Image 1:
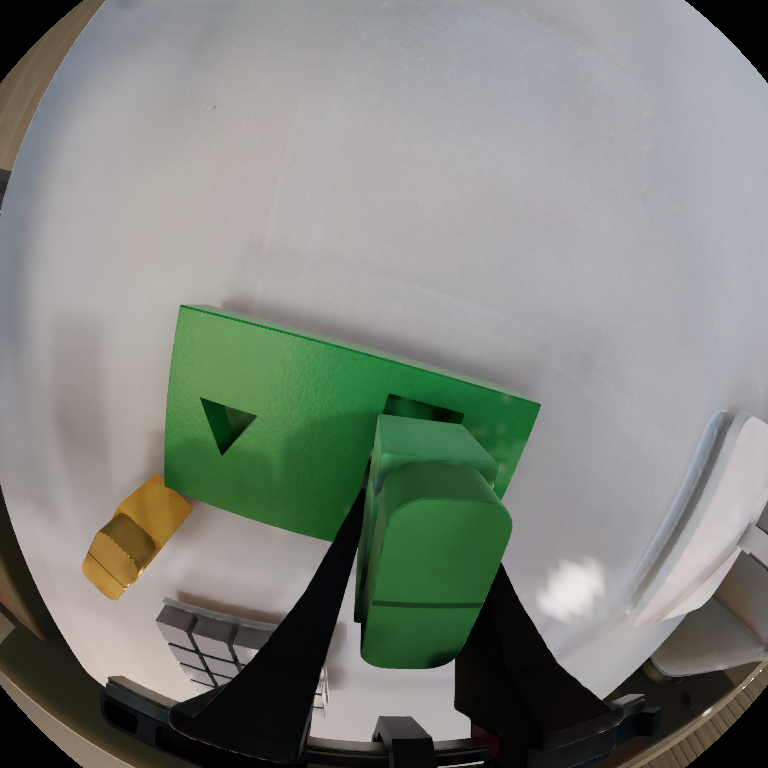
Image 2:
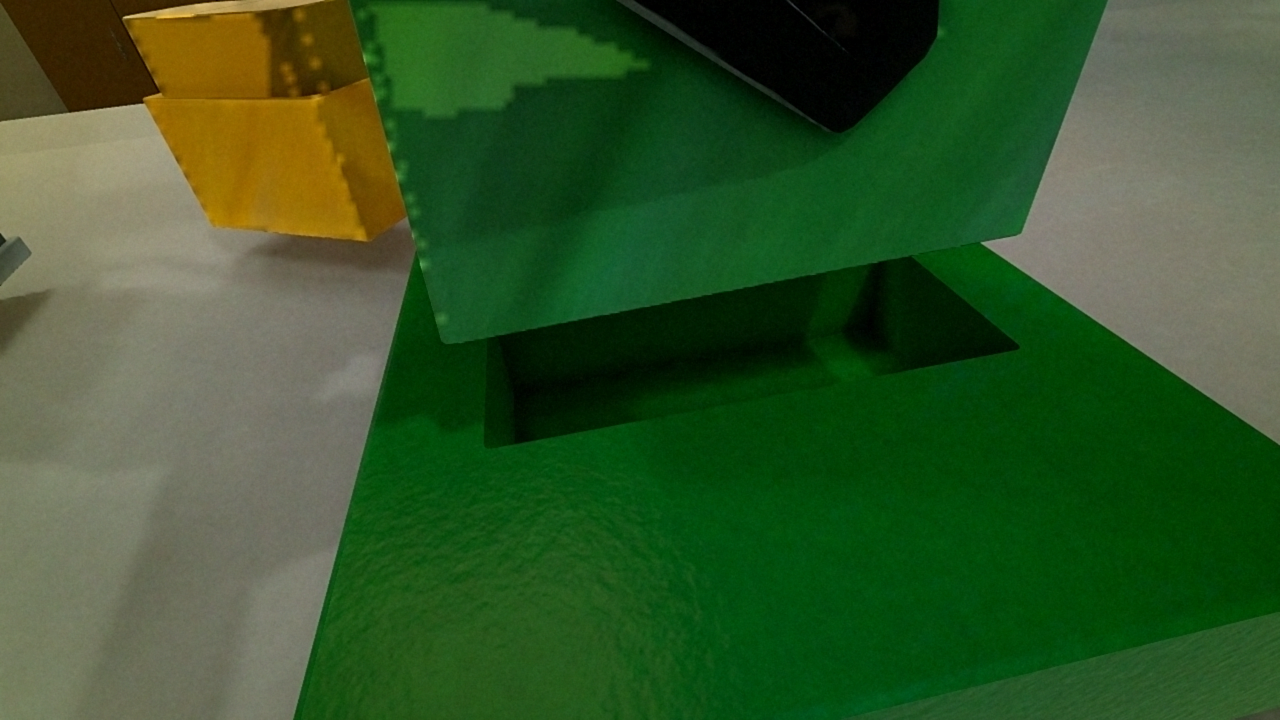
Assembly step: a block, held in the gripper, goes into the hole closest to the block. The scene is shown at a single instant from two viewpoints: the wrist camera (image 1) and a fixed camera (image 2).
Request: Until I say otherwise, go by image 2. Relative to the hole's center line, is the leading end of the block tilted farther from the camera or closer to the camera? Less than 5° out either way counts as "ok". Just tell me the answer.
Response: ok

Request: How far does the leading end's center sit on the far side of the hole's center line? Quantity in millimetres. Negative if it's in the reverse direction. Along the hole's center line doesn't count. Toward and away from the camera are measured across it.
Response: -1

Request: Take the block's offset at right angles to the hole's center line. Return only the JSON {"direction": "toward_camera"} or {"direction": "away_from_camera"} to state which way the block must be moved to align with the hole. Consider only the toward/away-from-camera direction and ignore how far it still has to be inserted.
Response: {"direction": "away_from_camera"}

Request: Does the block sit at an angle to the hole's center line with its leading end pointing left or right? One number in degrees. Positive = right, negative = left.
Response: -3

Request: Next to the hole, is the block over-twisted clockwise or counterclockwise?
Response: counterclockwise

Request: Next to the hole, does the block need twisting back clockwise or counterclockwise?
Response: clockwise

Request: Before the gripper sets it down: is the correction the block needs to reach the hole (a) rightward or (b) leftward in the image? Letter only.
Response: a

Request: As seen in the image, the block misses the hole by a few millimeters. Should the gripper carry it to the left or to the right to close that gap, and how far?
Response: To the right, 2 mm
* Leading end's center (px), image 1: x=406, y=496
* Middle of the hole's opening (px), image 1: x=404, y=473
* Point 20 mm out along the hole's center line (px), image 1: x=408, y=498
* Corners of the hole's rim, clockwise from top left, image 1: x=388, y=393, x=464, y=413, x=416, y=537, x=349, y=524
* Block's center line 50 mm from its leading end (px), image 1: x=425, y=586
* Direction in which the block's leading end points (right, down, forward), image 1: [-0.03, -0.16, 0.99]
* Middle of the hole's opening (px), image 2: x=724, y=321
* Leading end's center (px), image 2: x=707, y=224
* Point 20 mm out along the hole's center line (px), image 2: x=724, y=174
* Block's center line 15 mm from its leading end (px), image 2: x=712, y=87
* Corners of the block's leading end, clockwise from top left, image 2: x=430, y=215, x=859, y=153, x=1024, y=235, x=442, y=348
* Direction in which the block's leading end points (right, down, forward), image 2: [0.03, 0.81, 0.59]
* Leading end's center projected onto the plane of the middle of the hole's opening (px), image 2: x=708, y=327
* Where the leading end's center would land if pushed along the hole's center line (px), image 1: x=403, y=478
